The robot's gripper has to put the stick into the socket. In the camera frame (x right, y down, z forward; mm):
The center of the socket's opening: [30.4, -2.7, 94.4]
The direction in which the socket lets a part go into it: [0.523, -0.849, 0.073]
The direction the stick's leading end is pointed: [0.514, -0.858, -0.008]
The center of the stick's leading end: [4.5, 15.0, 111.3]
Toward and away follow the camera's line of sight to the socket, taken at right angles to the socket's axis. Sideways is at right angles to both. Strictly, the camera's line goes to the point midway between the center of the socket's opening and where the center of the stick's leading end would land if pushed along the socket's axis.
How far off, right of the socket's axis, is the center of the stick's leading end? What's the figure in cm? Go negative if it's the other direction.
-1.60
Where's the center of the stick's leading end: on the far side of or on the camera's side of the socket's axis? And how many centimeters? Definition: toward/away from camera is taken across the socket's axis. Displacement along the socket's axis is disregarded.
far side, 1.64 cm
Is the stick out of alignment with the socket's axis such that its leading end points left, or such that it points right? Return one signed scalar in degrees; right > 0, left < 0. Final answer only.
0
